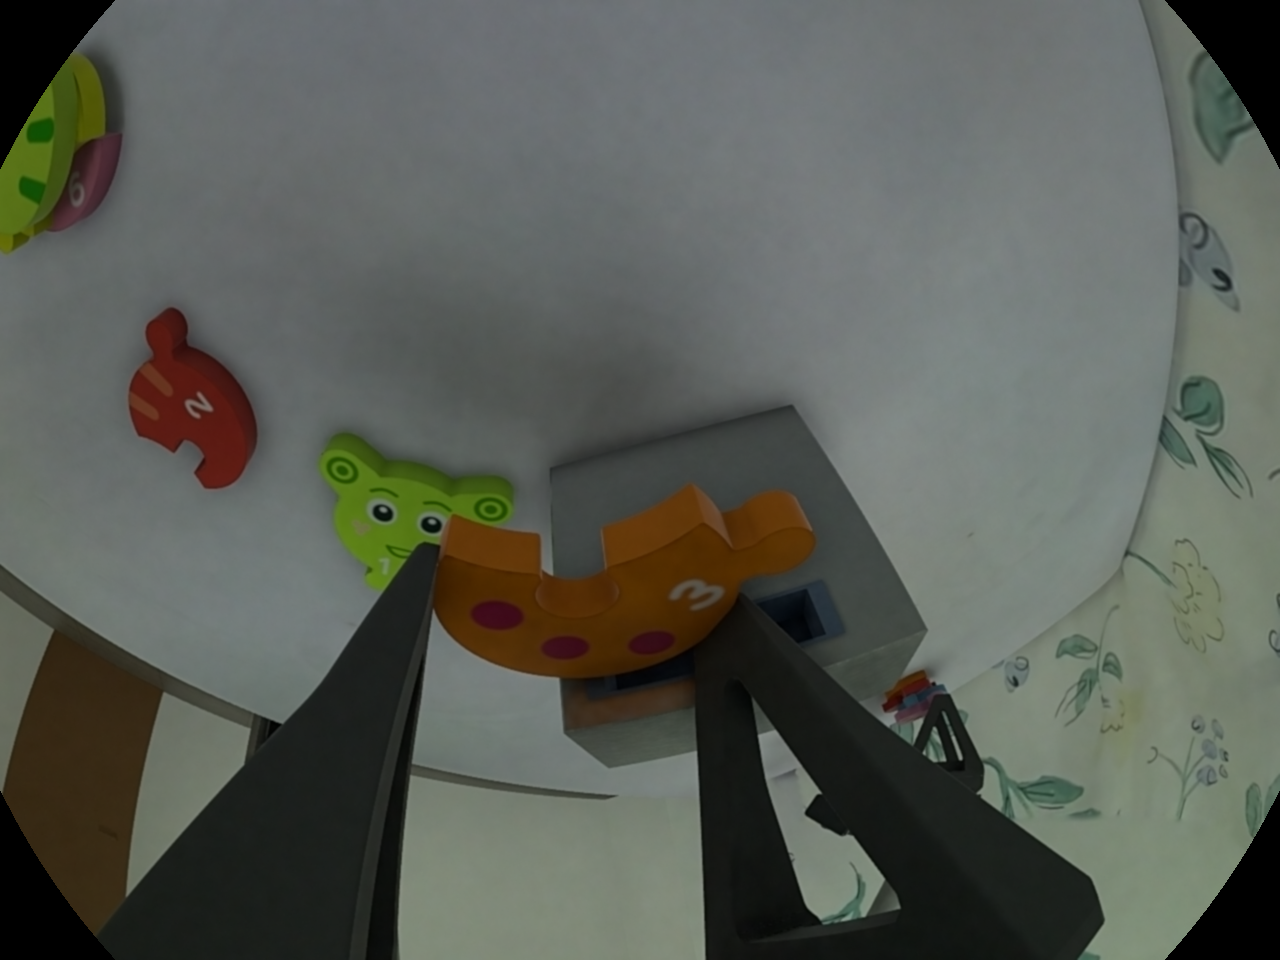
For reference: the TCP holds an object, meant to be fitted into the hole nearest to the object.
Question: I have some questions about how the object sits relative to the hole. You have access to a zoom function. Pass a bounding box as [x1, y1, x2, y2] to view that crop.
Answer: [300, 250, 970, 920]
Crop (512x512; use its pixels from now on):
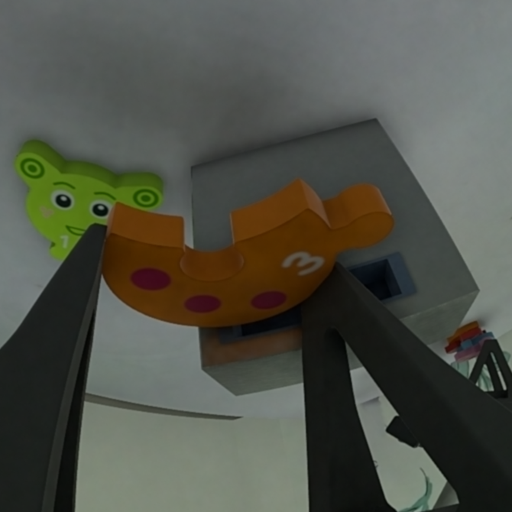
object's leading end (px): (248, 309)
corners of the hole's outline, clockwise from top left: (229, 300), (387, 258), (402, 293), (233, 338)
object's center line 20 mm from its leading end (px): (225, 271)
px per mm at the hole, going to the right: 3.8
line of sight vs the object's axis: 30 degrees
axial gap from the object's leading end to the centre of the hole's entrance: 2.2 mm
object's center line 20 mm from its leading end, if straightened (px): (227, 271)
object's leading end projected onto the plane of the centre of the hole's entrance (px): (250, 312)
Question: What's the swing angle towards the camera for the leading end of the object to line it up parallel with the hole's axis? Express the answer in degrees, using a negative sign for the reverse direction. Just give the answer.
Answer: -1
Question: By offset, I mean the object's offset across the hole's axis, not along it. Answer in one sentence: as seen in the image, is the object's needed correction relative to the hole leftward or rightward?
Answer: Its needed correction is rightward.
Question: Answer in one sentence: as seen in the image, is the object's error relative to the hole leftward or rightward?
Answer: Its error is leftward.
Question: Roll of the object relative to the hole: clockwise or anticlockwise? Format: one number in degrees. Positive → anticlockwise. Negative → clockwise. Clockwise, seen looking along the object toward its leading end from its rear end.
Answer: 0
